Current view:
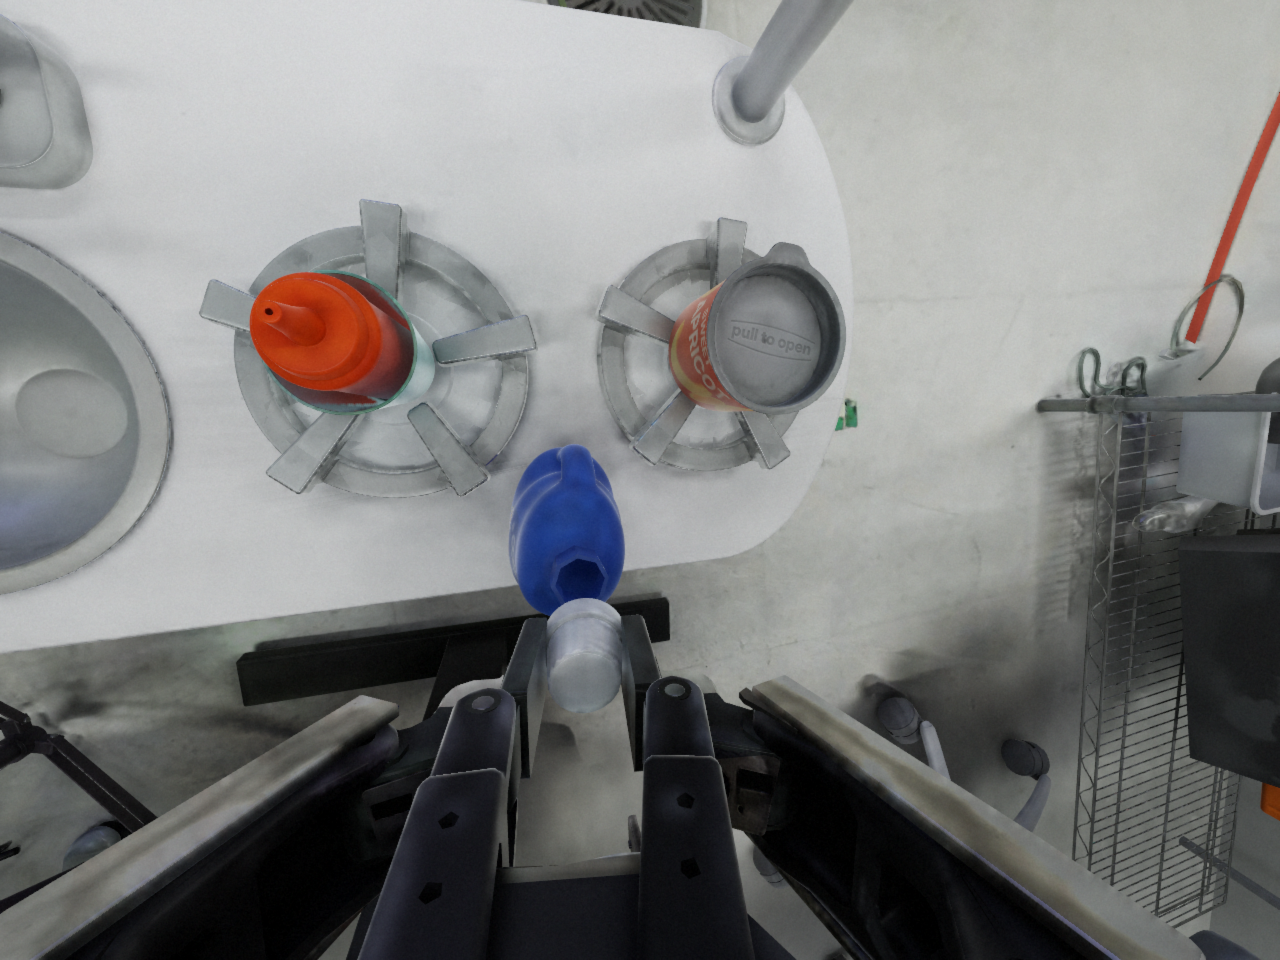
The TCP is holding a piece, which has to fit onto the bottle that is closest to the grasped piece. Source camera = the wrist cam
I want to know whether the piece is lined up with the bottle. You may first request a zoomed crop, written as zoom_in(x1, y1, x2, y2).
zoom_in(490, 520, 700, 730)
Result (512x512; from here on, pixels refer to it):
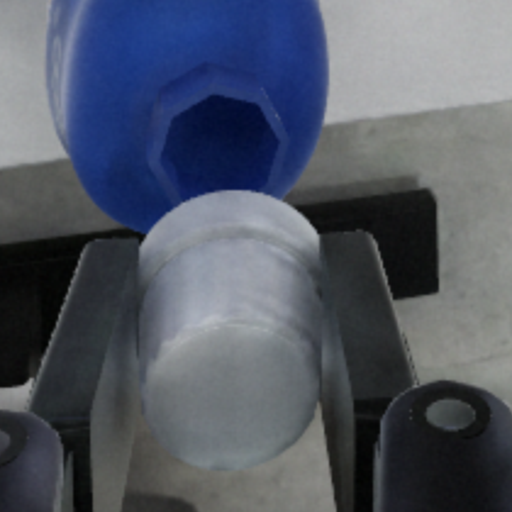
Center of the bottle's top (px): [220, 152]
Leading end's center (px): [231, 278]
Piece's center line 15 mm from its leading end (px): [230, 348]
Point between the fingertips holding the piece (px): [232, 314]
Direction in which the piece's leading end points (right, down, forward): [-0.11, -0.21, 0.97]
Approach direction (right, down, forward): [-0.24, -0.14, 0.96]

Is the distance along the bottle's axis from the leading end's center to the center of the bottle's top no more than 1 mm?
No
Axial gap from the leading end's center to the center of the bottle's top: 16 mm
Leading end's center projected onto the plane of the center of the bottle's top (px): [217, 226]
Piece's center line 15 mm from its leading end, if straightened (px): [247, 339]

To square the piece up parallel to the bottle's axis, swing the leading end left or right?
Left

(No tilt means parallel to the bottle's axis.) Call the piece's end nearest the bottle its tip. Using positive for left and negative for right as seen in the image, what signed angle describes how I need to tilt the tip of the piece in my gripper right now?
8°

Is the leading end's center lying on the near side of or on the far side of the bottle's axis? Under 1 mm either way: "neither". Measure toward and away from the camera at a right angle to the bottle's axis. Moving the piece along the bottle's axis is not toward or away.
Far side

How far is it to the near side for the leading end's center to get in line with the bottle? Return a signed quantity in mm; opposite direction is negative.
10
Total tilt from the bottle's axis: 8°
